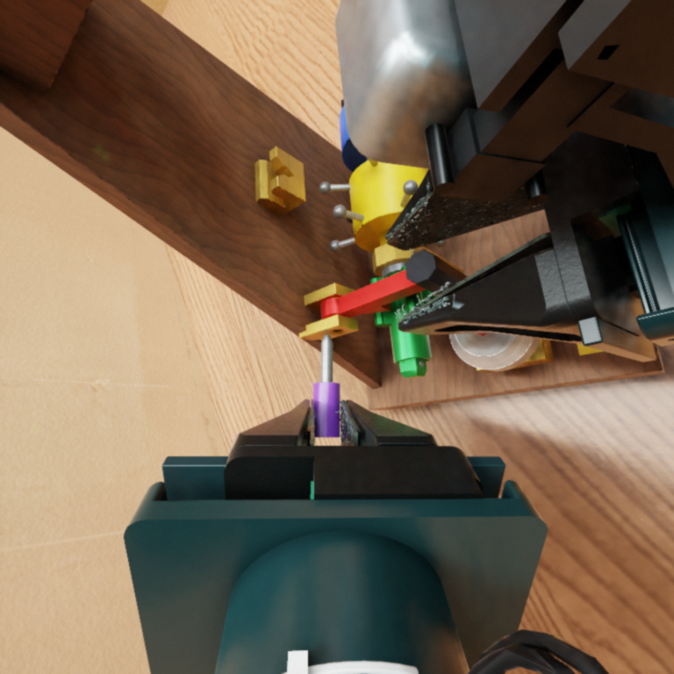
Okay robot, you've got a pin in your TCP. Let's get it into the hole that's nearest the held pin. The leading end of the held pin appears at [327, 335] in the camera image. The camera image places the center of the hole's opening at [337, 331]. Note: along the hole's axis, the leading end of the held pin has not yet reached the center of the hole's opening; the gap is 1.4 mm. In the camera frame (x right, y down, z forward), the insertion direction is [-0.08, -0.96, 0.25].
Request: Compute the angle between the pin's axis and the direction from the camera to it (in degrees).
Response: 76 degrees
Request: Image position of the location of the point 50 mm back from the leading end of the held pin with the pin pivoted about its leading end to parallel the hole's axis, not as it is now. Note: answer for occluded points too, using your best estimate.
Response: [335, 435]
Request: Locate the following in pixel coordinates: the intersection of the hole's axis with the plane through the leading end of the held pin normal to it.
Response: [337, 334]
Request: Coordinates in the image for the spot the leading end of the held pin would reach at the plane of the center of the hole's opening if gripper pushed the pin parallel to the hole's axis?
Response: [326, 332]
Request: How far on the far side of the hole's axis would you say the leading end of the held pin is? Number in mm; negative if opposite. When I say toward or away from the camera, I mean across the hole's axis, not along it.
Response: 0.1
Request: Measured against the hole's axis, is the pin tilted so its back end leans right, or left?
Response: Left
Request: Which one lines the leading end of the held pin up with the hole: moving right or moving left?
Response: Right
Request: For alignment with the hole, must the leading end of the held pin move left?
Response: No
